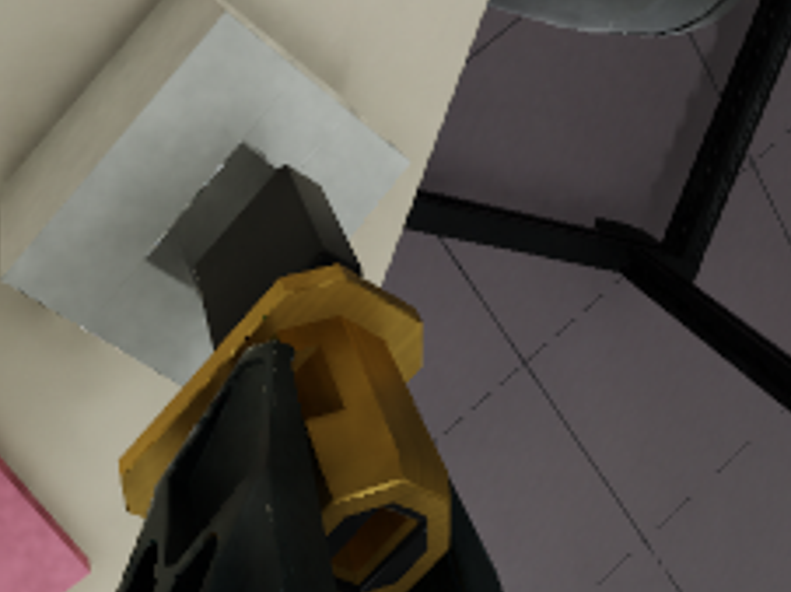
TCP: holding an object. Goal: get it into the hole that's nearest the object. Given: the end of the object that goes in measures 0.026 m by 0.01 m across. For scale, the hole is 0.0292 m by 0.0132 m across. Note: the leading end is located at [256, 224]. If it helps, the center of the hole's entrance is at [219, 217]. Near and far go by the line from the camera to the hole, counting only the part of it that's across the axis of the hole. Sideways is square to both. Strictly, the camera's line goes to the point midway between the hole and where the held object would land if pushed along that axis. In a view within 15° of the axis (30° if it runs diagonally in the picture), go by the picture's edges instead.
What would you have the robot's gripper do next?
Swing the object's back end 7° right and 6° to the near side, pivoting on its leading end. Roll it 4° clockwise, as seen from its back end. Move the object 5 mm left and 7 mm to the far side. Then slide it straight in.

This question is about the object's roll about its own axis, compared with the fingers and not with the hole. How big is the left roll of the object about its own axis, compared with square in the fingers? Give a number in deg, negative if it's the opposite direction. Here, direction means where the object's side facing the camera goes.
+1
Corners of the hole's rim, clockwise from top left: [243, 140], [291, 177], [197, 292], [145, 259]
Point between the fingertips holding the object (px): [338, 379]
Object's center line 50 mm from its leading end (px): [351, 492]
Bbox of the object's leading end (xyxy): [189, 159, 322, 287]
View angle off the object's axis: 41°
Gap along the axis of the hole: 19 mm
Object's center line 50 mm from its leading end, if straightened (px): [379, 439]
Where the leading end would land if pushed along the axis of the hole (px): [228, 175]
